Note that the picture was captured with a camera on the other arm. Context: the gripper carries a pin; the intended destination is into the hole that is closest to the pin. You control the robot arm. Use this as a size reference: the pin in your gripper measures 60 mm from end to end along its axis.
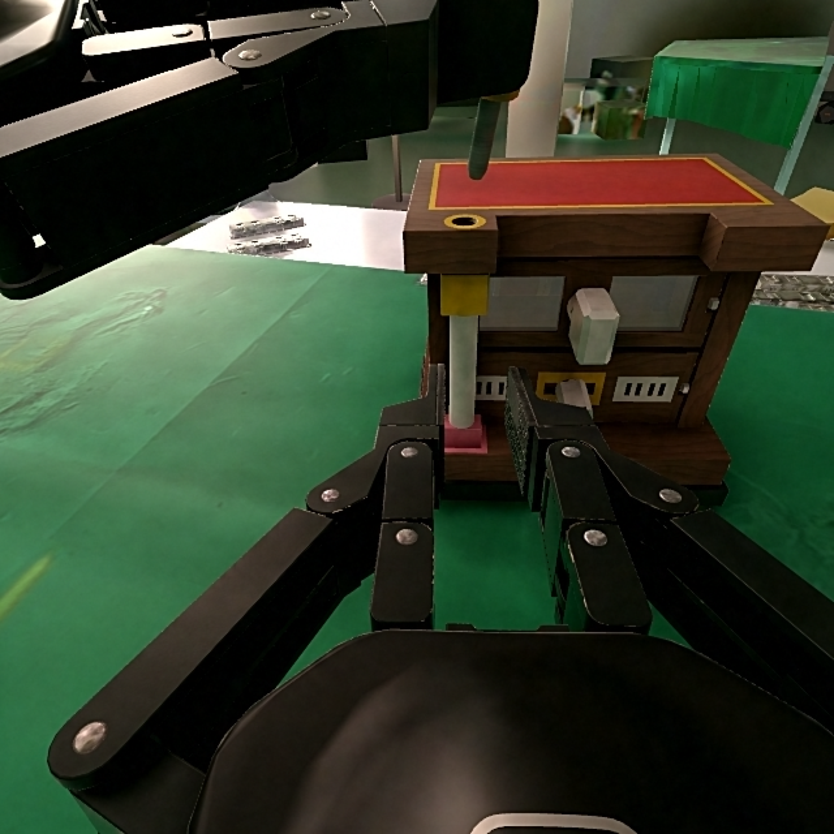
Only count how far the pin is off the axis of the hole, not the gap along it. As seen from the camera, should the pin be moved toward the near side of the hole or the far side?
near

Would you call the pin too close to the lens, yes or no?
No

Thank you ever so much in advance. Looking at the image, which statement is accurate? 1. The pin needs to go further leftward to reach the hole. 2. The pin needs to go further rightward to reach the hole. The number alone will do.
1

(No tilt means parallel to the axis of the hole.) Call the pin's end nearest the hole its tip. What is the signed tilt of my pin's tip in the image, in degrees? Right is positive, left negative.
-9°

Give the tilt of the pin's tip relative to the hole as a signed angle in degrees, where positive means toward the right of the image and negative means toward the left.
-9°

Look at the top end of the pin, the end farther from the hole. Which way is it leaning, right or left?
Right

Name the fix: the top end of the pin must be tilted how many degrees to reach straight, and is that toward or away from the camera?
14 degrees away from the camera
